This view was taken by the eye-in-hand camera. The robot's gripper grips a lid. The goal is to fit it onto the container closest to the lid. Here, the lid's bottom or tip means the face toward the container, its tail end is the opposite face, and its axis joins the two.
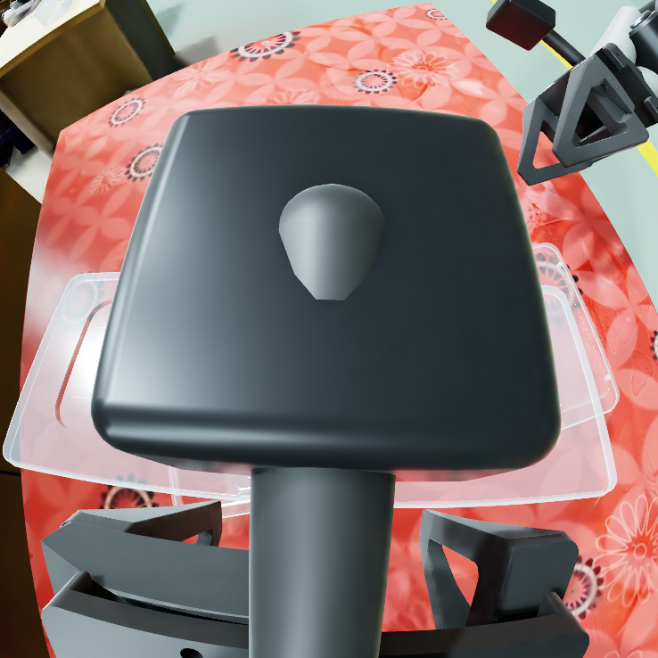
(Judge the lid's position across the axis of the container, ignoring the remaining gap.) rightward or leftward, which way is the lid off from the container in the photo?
leftward
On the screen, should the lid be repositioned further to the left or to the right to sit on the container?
It should be repositioned further to the right.
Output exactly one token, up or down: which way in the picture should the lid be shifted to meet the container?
up
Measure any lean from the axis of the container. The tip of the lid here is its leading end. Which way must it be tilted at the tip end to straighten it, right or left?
right
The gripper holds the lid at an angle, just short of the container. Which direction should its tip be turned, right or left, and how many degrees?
Right, 10 degrees
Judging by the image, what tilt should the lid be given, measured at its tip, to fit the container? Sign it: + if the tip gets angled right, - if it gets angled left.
10°
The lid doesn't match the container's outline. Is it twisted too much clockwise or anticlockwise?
clockwise
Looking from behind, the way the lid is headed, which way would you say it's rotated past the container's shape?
Clockwise.
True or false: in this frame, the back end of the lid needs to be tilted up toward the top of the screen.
False
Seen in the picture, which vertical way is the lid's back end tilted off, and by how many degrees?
Up, 14°
